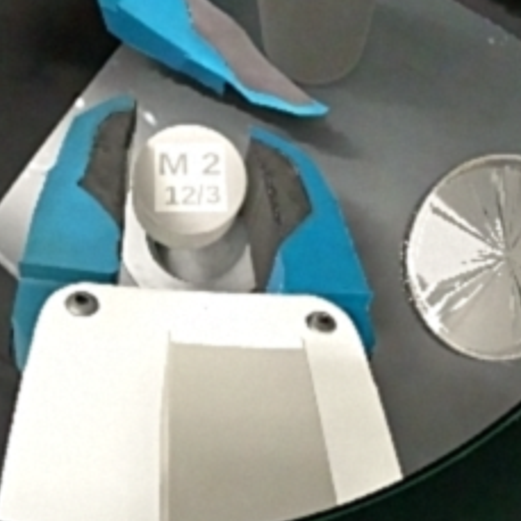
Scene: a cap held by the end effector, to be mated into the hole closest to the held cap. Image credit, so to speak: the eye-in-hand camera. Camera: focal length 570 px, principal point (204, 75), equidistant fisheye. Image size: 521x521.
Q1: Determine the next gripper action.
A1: Tilt the cap's tail end 14 degrees left and 5 degrees toward the bottom of the picture, pivoting on its leading end. Move the cap 1.3 mm right and 11.1 mm toward the bottom of the picture. Then push it straight in.
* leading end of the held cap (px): (185, 196)
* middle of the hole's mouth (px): (196, 230)
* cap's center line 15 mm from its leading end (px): (187, 186)
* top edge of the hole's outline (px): (196, 178)
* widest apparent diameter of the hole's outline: 105 px
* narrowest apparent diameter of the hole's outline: 102 px
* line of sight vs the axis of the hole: 11 degrees
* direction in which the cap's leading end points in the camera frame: [-0.09, 0.44, 0.89]
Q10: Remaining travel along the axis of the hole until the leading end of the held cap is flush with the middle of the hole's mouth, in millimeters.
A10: Hard to tell when looking along the axis: probably 4 to 29 mm. A look from the side would settle it.
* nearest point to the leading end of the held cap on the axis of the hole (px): (188, 225)
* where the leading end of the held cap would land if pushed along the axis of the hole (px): (193, 203)
